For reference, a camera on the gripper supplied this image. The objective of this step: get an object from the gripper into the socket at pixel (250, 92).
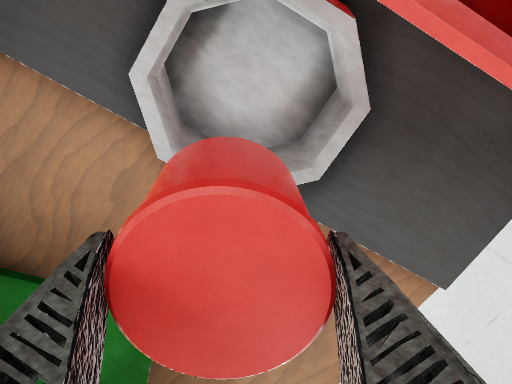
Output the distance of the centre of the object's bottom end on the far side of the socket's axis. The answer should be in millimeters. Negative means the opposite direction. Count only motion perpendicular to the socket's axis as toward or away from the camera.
19
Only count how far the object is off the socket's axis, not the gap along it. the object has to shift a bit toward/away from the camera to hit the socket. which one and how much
toward, 19 mm
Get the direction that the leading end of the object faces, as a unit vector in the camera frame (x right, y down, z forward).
[-0.02, -0.44, 0.90]
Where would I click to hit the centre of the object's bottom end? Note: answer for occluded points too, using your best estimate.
(226, 204)
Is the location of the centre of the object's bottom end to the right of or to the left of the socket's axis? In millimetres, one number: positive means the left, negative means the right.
5
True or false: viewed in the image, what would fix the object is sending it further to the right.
True
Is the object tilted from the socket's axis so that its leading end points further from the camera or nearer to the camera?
Further
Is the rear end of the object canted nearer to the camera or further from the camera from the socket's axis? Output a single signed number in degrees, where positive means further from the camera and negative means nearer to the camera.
-2
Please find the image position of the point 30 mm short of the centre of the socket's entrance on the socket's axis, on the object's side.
(251, 142)
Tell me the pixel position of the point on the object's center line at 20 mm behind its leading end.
(223, 251)
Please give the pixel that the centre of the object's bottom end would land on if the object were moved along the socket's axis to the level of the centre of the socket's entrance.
(229, 162)
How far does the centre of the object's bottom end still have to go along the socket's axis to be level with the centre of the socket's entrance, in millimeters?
22 mm
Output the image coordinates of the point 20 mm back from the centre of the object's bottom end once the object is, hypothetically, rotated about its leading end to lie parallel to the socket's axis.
(222, 254)
